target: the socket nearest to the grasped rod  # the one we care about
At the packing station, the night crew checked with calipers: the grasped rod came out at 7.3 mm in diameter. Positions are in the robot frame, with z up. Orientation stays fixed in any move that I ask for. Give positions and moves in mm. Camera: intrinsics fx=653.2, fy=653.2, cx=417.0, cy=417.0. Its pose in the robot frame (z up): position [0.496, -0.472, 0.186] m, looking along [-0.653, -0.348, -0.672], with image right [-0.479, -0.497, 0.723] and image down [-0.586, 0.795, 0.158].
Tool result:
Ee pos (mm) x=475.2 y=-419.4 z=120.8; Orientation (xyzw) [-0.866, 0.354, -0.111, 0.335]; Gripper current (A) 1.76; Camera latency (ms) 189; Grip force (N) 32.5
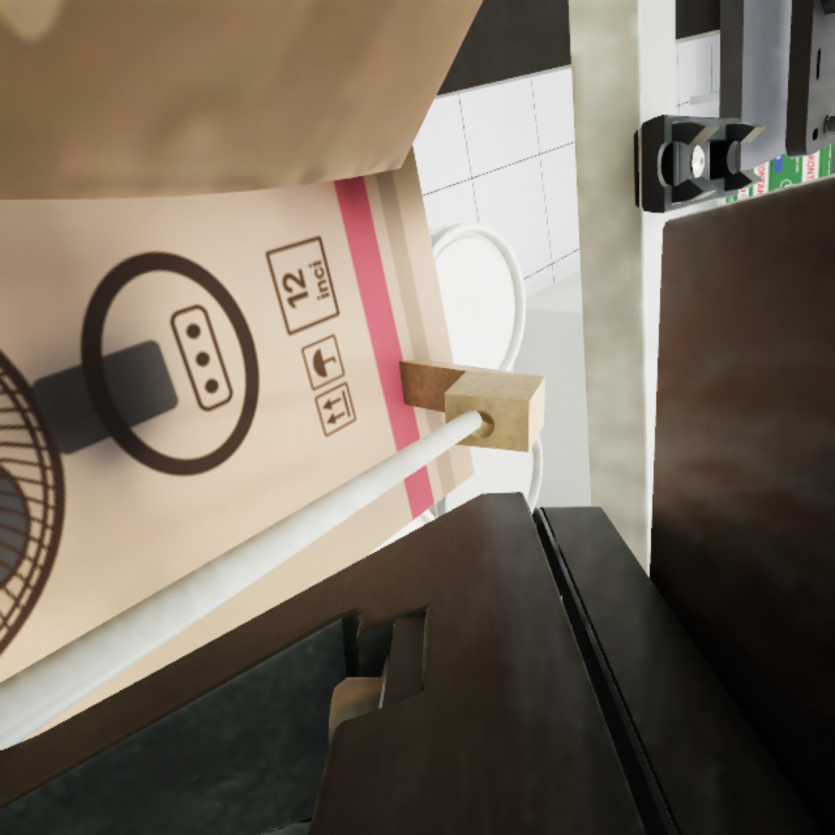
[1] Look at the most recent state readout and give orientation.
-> [-0.866, 0.354, -0.111, 0.335]

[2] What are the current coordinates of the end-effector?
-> x=475.2 y=-419.4 z=120.8

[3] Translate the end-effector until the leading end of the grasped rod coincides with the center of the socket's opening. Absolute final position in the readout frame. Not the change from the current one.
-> x=471.2 y=-420.5 z=121.8

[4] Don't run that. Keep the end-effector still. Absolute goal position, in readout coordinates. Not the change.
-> x=475.2 y=-419.4 z=120.8
